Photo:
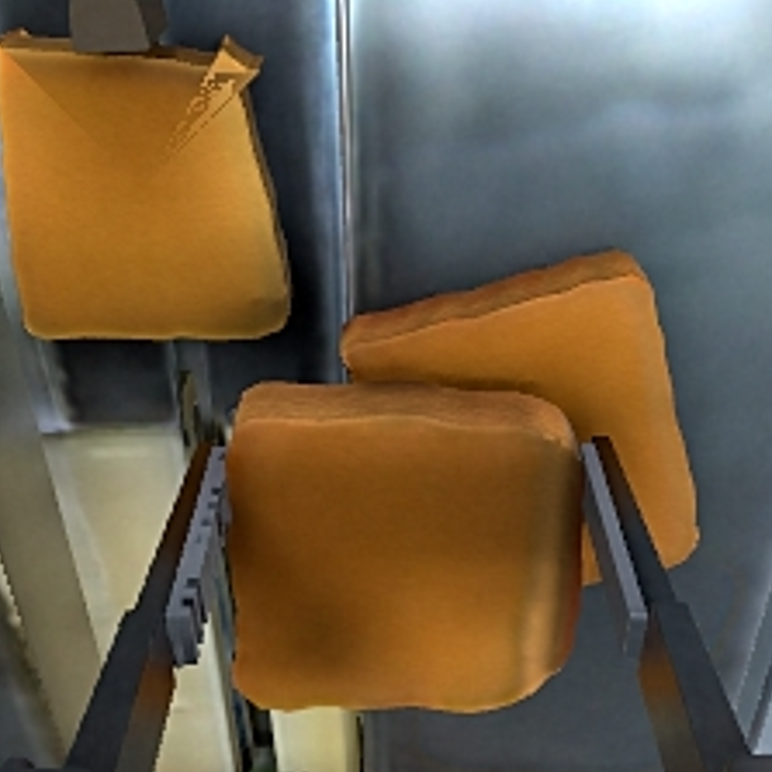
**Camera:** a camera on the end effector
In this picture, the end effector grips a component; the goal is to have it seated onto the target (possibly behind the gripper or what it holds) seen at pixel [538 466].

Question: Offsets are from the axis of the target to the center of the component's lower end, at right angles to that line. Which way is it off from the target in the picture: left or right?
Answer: Left
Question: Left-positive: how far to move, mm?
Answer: -33.3 mm
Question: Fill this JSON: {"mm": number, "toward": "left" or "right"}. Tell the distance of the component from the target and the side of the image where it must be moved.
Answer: {"mm": 33.3, "toward": "right"}
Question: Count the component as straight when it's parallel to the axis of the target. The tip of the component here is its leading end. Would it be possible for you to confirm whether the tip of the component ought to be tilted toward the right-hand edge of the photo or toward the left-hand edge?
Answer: It ought to be tilted toward the left-hand edge.
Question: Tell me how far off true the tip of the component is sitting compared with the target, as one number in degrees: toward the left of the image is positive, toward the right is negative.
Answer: -2°
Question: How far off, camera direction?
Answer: 11.1 mm too far from the camera.
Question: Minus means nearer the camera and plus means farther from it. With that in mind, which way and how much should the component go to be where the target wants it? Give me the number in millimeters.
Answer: -11.1 mm
